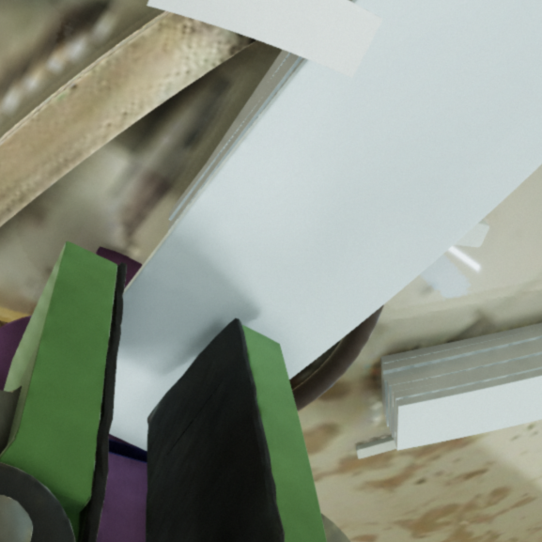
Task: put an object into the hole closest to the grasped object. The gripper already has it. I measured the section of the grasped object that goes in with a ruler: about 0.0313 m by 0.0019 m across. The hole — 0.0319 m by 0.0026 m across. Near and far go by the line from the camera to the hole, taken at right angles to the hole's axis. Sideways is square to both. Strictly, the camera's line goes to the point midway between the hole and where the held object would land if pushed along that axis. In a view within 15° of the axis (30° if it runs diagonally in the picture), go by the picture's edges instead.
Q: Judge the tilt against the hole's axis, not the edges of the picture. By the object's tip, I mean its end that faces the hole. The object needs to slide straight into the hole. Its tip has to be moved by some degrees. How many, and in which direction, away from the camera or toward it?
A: 4 degrees, away from the camera.

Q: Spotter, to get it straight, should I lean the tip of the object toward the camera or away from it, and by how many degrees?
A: Away from the camera, 4°

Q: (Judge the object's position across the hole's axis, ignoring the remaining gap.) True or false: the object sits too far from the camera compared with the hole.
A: True

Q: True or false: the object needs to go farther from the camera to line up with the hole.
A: False

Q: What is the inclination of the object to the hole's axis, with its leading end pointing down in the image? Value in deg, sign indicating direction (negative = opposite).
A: 1

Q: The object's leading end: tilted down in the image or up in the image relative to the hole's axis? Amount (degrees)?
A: Down, 1°

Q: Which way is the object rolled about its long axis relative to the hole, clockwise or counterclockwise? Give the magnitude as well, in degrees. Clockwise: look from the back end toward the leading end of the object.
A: Clockwise, 8°

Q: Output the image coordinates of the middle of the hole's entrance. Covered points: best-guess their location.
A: (101, 443)

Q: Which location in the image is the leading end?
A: (111, 432)

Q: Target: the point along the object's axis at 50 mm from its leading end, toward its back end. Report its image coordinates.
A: (277, 265)

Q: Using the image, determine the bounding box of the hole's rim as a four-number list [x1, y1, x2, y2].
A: [26, 415, 169, 468]

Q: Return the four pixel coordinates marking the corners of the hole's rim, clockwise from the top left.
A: (28, 415), (169, 457), (169, 468), (26, 426)

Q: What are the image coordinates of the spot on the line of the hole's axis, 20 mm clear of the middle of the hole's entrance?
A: (150, 399)

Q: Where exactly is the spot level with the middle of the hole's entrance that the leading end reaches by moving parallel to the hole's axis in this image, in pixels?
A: (106, 436)
